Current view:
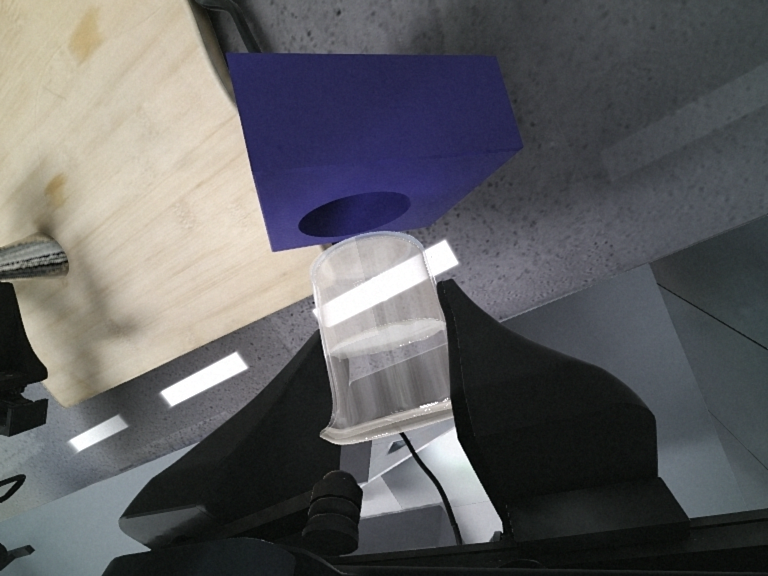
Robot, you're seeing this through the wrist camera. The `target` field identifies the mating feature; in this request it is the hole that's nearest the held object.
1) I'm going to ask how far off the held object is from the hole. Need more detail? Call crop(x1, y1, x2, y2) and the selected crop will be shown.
crop(210, 120, 570, 480)
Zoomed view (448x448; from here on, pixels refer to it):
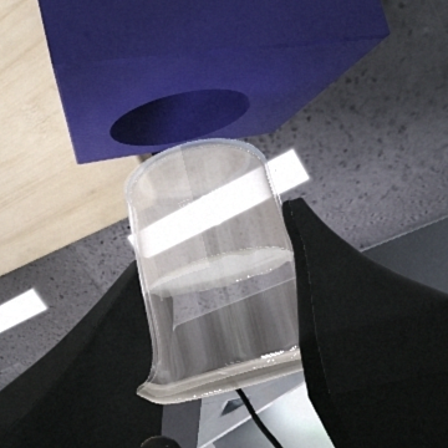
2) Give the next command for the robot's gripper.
Swing the held object's back end 13.8 deg to the far side, pivoting on its leading end. Move the held object 3.5 mm to the far side. Then guide it straight in.
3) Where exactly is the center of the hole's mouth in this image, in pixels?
(181, 121)
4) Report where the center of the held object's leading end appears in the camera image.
(194, 170)
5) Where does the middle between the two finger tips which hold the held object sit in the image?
(224, 250)
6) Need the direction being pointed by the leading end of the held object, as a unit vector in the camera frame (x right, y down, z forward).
[-0.24, -0.91, 0.33]
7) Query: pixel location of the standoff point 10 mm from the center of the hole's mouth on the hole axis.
(188, 151)
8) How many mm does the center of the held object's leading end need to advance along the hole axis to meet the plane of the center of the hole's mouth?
17.1 mm
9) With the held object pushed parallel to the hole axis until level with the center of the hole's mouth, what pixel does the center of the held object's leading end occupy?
(181, 117)
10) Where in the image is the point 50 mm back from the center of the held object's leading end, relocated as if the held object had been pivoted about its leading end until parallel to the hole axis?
(234, 331)
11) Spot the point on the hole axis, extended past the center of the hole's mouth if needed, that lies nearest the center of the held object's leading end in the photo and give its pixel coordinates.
(194, 172)
